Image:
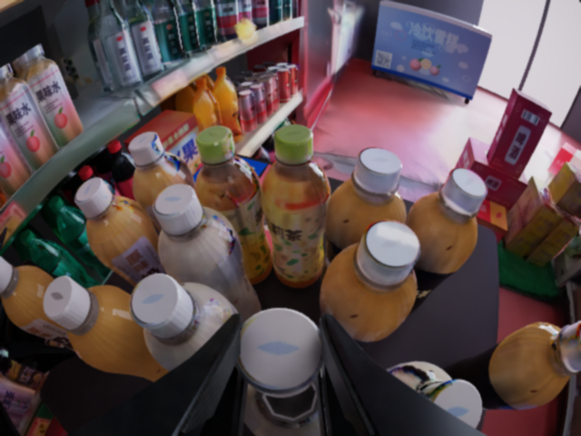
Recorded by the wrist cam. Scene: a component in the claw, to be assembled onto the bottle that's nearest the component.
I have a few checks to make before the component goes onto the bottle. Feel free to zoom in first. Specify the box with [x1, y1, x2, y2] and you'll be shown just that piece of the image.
[170, 236, 370, 436]
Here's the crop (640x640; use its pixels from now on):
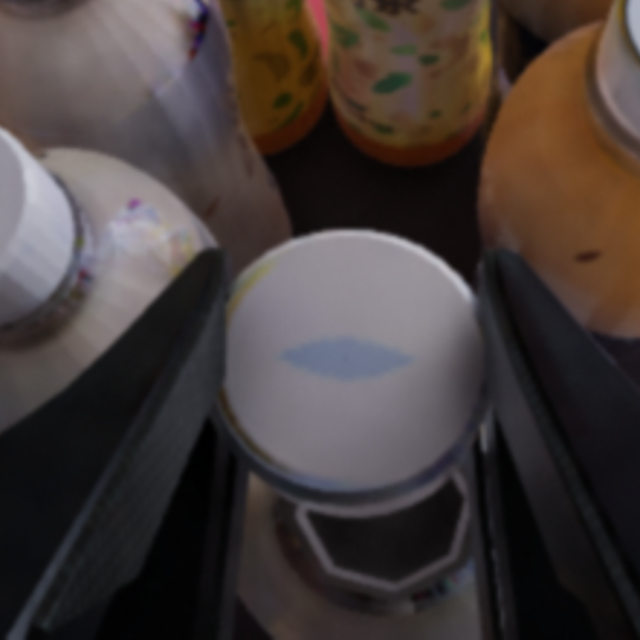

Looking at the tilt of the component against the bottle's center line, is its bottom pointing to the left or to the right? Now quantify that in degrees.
Right, 1°

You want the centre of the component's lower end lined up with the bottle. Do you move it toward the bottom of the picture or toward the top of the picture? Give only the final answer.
Down

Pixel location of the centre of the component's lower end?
(355, 394)

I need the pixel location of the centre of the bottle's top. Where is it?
(386, 507)

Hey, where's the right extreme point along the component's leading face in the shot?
(484, 392)

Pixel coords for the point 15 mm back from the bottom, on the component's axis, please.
(347, 366)

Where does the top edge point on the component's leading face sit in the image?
(357, 278)

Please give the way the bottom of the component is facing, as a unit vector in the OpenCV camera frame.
[0.02, 0.67, 0.74]

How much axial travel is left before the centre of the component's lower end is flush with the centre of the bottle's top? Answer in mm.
Unclear when looking along the axis: probably 0 to 10 mm. A look from the side would help.

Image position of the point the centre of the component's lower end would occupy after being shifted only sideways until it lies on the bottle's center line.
(386, 506)

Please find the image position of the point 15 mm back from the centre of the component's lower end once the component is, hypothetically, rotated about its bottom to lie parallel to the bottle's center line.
(350, 374)

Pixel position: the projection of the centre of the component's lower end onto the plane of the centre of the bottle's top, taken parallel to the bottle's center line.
(357, 404)
